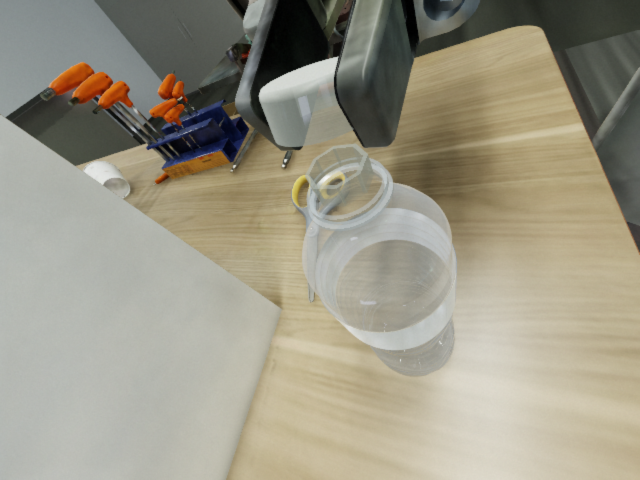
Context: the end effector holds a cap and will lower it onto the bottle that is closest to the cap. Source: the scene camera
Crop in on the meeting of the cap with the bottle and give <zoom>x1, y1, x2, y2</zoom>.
<zoom>240, 50, 440, 250</zoom>
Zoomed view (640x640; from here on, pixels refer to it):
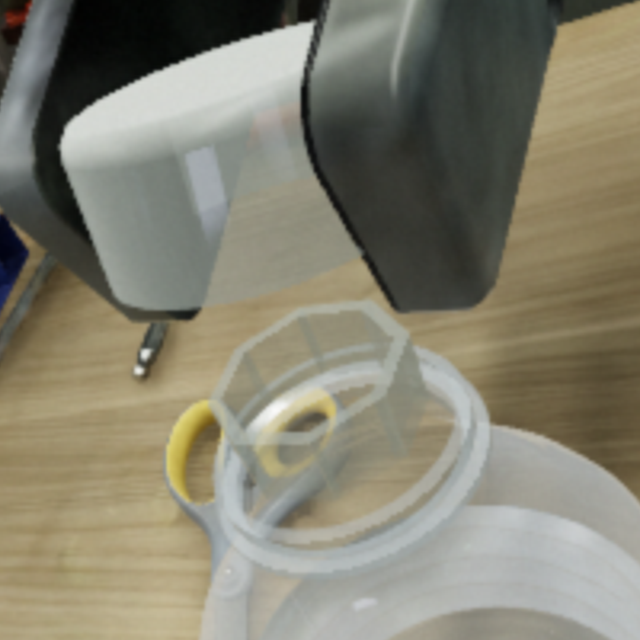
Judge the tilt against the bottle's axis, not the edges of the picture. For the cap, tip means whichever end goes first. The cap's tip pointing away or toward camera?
toward
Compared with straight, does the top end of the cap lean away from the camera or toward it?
away
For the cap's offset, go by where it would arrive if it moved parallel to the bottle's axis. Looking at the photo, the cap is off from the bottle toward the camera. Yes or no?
Yes
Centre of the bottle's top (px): [304, 369]
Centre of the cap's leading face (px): [260, 234]
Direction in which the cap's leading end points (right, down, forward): [0.27, 0.72, 0.64]
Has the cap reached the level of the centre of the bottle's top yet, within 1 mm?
No
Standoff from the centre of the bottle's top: 15 mm
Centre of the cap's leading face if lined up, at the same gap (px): [242, 232]
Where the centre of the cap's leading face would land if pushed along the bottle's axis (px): [320, 374]
